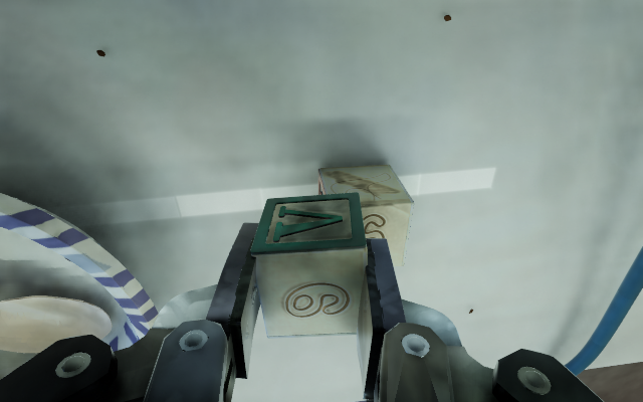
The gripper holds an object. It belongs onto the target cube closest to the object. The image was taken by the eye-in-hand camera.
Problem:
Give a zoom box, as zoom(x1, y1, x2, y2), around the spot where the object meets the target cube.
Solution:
zoom(180, 40, 540, 400)
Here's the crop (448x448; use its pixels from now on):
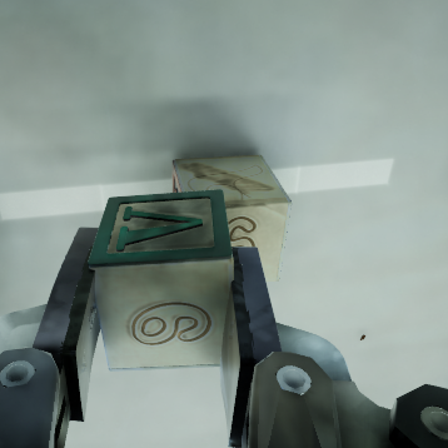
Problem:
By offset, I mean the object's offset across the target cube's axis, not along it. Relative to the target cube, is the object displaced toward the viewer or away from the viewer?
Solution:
Toward the viewer
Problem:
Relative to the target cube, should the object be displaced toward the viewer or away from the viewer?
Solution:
Away from the viewer
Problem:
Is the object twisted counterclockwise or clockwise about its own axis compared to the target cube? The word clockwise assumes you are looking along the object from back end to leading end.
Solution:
counterclockwise
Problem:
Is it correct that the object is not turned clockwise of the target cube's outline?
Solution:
Yes
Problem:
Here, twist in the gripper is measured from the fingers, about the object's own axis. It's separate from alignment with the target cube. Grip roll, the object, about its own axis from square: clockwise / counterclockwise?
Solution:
counterclockwise
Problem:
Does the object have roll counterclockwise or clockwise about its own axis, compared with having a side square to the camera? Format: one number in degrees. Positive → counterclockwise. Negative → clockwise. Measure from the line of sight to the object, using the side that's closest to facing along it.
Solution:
9
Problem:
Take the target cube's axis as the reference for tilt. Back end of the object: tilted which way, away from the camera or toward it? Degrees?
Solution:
Toward the camera, 8°
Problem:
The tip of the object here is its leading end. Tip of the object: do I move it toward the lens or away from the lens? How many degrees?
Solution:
Toward the lens, 8°
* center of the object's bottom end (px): (169, 242)
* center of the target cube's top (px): (236, 248)
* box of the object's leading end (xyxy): [107, 188, 226, 290]
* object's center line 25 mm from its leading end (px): (165, 303)
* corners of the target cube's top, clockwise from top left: (185, 208), (293, 201), (279, 282), (183, 290)
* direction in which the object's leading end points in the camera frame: [0.03, -0.46, 0.89]
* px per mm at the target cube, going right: 3.4
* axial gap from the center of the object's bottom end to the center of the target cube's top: 5 mm
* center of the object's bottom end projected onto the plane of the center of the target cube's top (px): (167, 232)
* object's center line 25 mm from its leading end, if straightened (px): (182, 311)
